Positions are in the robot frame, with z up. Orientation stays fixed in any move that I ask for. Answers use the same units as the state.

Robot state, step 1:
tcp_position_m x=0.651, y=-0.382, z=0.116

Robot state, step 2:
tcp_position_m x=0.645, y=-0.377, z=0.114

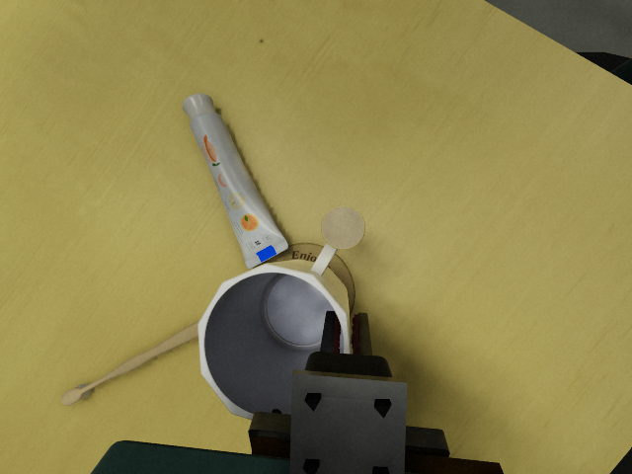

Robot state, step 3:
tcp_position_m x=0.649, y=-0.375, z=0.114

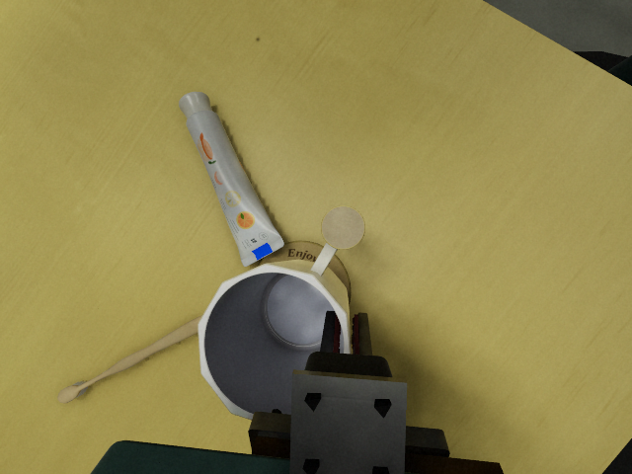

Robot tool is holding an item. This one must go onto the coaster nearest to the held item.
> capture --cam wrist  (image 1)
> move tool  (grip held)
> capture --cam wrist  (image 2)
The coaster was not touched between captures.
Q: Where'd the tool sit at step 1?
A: x=0.651, y=-0.382, z=0.116
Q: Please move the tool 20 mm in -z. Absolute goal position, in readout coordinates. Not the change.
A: x=0.649, y=-0.375, z=0.094
